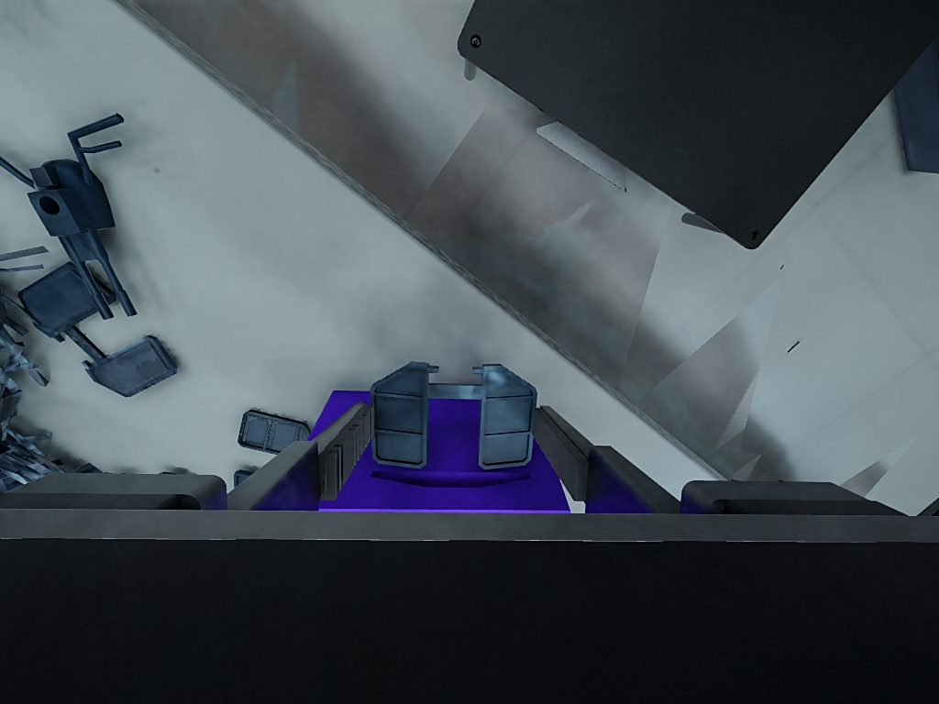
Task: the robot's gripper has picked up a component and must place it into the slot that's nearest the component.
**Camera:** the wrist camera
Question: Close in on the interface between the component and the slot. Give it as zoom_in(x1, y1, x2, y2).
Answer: zoom_in(320, 280, 600, 560)
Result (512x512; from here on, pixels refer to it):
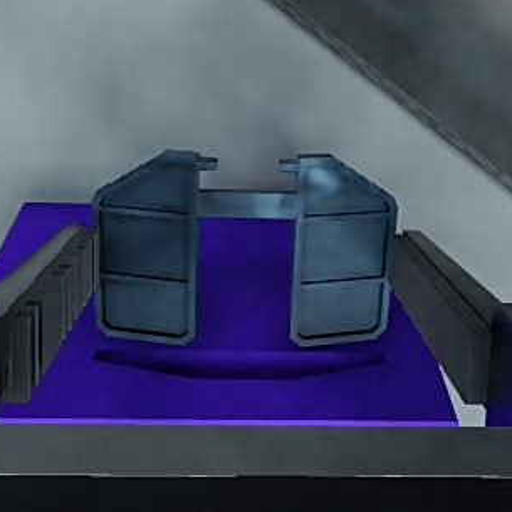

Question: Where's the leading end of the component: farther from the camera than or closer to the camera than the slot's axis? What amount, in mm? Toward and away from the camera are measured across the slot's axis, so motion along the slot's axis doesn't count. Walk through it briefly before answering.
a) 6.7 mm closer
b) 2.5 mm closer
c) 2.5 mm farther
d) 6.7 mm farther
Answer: Leading end at (242, 338), slot at (241, 364)
Gap along the axis ≈ 5.3 mm
Pushed straight in, it lands at (241, 356)
Its miss has a component of 8.2 px farther from the camera
Scale that way ≈ 3.26 px/mm
Offset = 8.2 / 3.26 = 2.5 mm
=> c

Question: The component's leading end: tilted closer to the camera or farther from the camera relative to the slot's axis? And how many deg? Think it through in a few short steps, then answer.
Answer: If it were straight, the component would be seen about 48° from end-on
It's seen about 58° from end-on
Its rear end leans 58 - 48 = 10° farther from the camera, so its leading end points closer to the camera
=> 10 deg closer
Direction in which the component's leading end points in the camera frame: [-0.04, 0.96, 0.27]
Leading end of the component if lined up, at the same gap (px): (242, 346)
